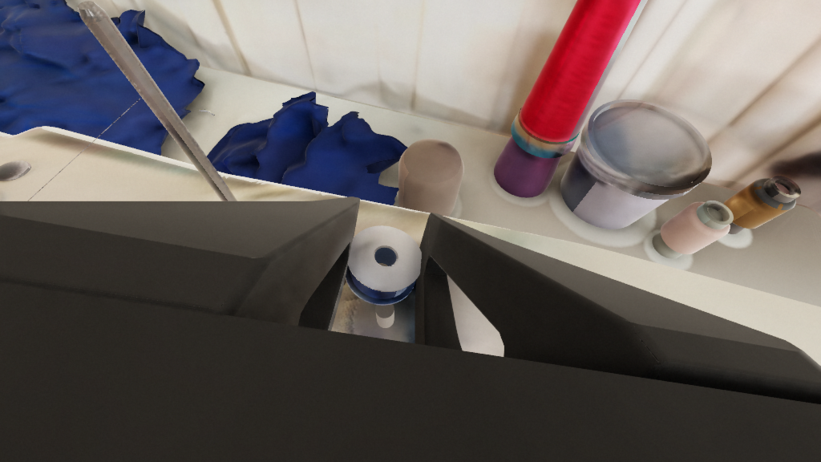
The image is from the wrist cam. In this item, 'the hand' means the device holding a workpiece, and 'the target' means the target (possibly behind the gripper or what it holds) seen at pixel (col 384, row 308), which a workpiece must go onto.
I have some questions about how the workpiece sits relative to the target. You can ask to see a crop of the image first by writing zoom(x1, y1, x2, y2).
zoom(310, 220, 440, 350)
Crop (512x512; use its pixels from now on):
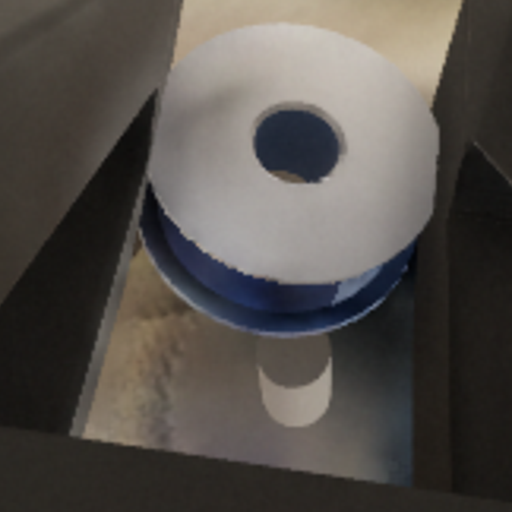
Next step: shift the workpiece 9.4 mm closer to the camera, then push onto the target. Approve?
No. Swing the workpiece's rear end 11° left and 7° closer to the camera, pivoting on its bottom. Then make that move, and push it straight on.
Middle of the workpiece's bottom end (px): [278, 205]
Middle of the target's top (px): [293, 351]
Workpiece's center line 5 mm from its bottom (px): [289, 171]
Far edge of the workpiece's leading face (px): [267, 88]
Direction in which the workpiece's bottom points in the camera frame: [-0.22, 0.59, 0.78]
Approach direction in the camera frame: [-0.04, 0.48, 0.87]
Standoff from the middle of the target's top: 5.7 mm
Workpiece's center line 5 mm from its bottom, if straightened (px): [276, 179]
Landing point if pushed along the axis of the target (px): [280, 233]
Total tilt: 13°
